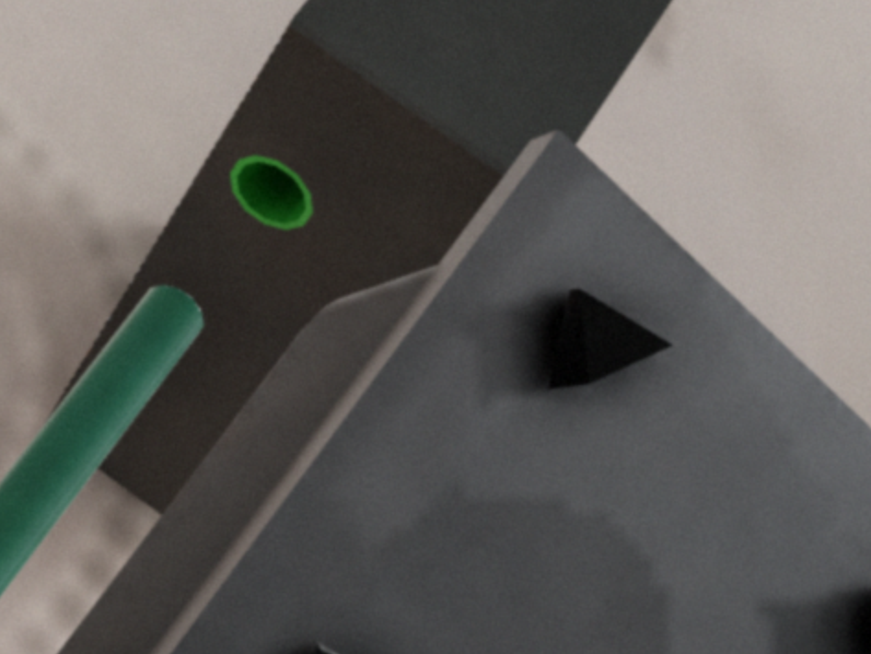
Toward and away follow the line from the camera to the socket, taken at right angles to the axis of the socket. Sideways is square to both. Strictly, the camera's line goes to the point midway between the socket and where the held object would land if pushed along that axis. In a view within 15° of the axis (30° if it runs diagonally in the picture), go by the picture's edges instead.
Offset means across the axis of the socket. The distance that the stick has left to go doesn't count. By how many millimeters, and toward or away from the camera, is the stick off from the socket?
2.4 mm toward the camera.
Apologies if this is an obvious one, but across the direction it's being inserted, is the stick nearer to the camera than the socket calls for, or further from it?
nearer
